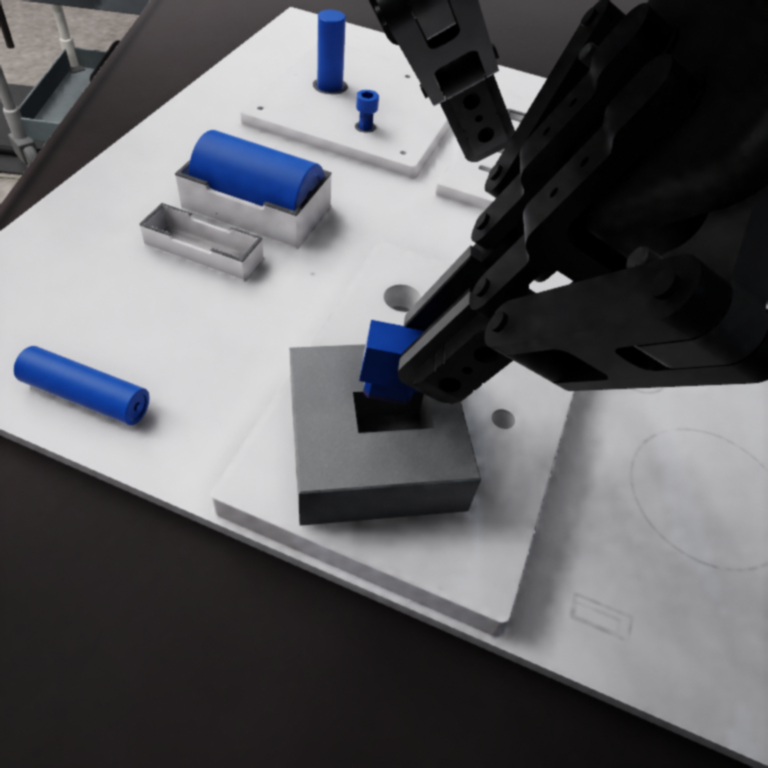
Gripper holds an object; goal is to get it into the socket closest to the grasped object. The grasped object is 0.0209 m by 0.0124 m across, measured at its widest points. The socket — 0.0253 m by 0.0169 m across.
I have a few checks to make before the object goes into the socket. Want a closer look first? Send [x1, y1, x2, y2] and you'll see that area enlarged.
[320, 300, 490, 470]
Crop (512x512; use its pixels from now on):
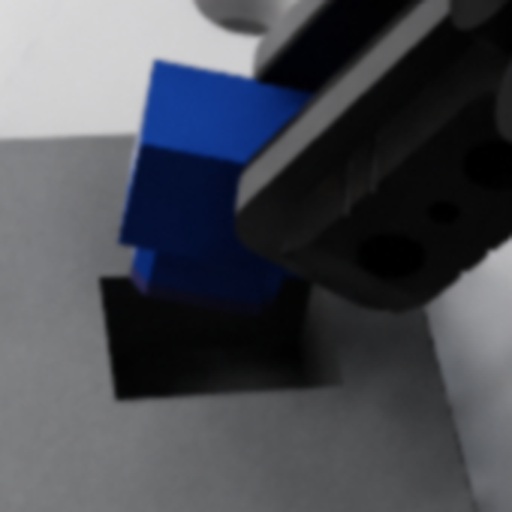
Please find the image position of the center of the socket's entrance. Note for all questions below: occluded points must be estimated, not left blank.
x=219, y=330
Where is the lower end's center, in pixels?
x=203, y=278
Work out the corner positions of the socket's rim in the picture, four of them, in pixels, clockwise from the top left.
x=98, y=277, x=316, y=265, x=343, y=386, x=115, y=400
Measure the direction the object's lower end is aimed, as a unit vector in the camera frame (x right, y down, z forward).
[-0.17, 0.64, 0.75]
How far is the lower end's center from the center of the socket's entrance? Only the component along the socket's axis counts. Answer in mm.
3 mm
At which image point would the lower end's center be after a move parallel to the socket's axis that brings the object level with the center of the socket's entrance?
x=200, y=294
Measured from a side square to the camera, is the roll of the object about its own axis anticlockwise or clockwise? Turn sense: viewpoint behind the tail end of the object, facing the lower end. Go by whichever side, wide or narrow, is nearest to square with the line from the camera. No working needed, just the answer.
Anticlockwise
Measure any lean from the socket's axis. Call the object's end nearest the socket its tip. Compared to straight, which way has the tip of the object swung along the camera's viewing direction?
Toward the camera
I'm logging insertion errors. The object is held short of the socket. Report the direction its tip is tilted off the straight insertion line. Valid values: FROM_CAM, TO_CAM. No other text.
TO_CAM
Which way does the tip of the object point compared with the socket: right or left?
Left
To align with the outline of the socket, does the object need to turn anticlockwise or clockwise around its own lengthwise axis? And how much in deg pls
Anticlockwise, 14 degrees
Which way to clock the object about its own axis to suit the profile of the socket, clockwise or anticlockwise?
Anticlockwise
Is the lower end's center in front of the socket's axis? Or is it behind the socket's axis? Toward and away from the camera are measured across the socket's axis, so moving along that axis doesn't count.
Behind
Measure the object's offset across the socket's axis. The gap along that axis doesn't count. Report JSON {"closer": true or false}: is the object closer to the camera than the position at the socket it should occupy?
{"closer": false}
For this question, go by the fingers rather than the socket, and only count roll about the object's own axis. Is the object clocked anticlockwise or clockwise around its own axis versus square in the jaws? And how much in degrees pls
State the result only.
0 degrees
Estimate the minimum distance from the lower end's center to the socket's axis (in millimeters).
5 mm
